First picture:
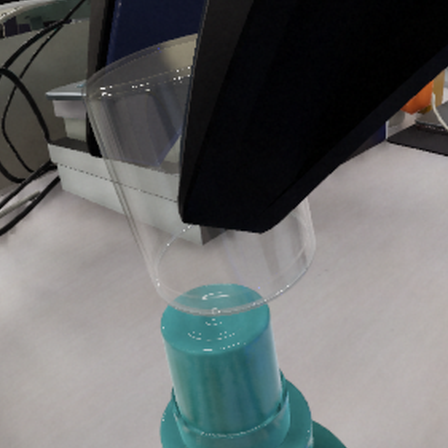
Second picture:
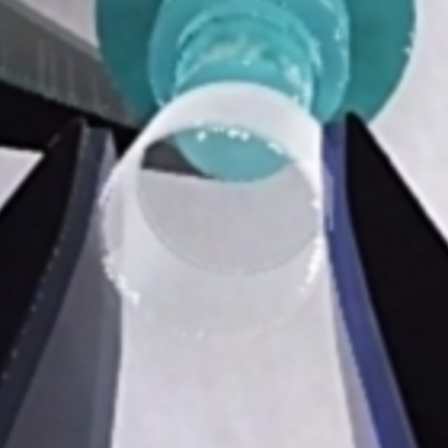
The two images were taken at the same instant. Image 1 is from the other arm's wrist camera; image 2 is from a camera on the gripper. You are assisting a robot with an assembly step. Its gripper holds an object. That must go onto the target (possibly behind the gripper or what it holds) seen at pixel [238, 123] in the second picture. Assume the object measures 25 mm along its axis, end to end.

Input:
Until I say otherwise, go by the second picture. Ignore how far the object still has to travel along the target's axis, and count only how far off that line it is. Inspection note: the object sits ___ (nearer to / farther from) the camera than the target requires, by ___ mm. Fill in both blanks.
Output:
Farther from, 3.6 mm
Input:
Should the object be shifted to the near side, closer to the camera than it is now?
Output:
Yes
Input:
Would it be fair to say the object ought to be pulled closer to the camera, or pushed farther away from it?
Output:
pulled
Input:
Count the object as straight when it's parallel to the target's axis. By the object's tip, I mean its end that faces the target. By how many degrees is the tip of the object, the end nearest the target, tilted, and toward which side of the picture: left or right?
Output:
3° to the right
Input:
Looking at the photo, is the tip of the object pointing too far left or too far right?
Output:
It's pointing too far right.
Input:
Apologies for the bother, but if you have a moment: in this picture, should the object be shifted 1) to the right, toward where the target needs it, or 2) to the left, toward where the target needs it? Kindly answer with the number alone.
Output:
2
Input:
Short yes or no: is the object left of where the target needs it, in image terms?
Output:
No
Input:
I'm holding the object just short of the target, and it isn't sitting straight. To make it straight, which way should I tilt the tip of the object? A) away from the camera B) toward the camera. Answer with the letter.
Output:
B
